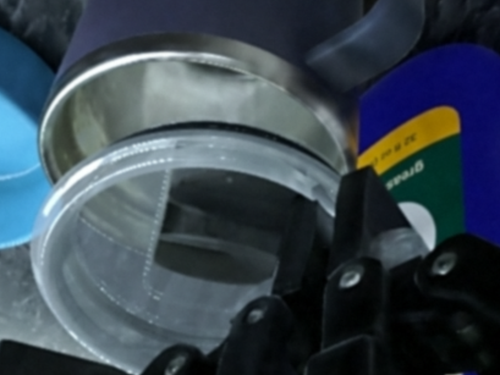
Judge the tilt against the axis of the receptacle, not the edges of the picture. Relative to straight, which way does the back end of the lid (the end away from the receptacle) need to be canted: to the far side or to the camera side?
Far side
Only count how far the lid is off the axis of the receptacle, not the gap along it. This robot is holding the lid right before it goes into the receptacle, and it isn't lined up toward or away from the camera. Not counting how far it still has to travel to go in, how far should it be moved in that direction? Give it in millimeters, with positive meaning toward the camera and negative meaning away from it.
-4 mm
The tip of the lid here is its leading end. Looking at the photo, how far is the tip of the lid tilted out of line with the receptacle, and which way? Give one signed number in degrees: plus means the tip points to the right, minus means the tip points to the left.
-2°
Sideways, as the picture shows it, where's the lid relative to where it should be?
Too far right
